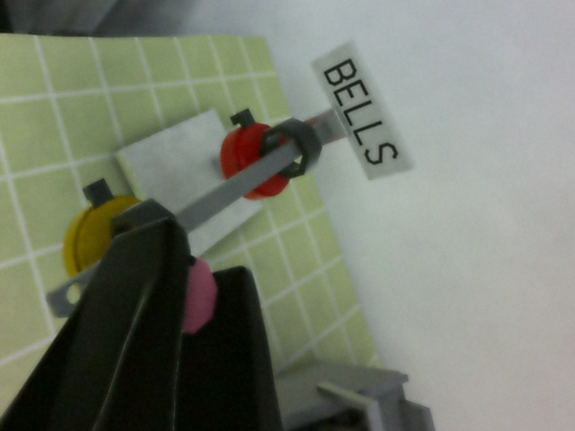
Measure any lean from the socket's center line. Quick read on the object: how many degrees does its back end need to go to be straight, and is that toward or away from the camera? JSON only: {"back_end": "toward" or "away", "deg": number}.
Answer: {"back_end": "toward", "deg": 7}
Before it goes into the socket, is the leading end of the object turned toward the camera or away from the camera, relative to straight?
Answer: toward
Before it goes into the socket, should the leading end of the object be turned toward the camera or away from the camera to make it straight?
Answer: away
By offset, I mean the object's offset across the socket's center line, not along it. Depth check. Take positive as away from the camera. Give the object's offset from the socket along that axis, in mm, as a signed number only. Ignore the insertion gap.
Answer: -3.5
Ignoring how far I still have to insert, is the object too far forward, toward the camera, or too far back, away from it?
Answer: It's too far forward.
